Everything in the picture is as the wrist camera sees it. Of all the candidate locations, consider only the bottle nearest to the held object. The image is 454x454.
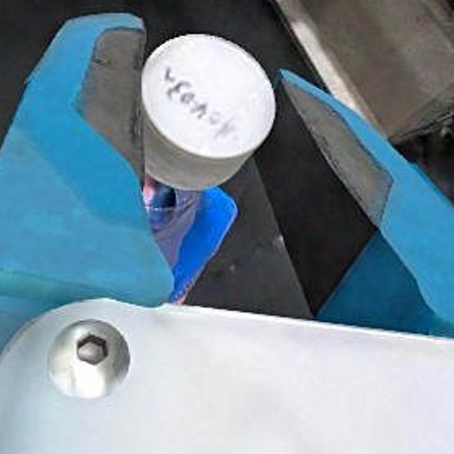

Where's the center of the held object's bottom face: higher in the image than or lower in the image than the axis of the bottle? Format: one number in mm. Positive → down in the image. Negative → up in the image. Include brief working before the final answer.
Leading end at (188, 127), bottle at (160, 162)
Gap along the axis ≈ 15.7 mm
Pushed straight on, it lands at (172, 148)
Its miss has a component of 16.7 px up in the image
Scale that way ≈ 2.72 px/mm
Offset = 16.7 / 2.72 = 6.1 mm
So: -6.1
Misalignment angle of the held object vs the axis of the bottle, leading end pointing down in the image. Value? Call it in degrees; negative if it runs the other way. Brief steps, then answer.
Leading end at (188, 127)
20 mm back along its center line: (207, 97)
If it were straight, that would be at (212, 95)
The difference has a component of 3.3 px down in the image
At about 3.03 px/mm, that's 3.3 / 3.03 = 1.1 mm
Its tail end leans asin(1.1 / 20) = 3° that way, so its leading end points up in the image
So: -3
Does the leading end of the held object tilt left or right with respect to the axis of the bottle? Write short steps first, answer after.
Leading end at (188, 127)
20 mm back along its center line: (207, 97)
If it were straight, that would be at (212, 95)
The difference has a component of 5.4 px left
At about 3.39 px/mm, that's 5.4 / 3.39 = 1.6 mm
Its tail end leans asin(1.6 / 20) = 5° that way, so its leading end points right
So: right
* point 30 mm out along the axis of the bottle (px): (192, 121)
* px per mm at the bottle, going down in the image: 2.8
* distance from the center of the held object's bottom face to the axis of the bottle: 7.3 mm
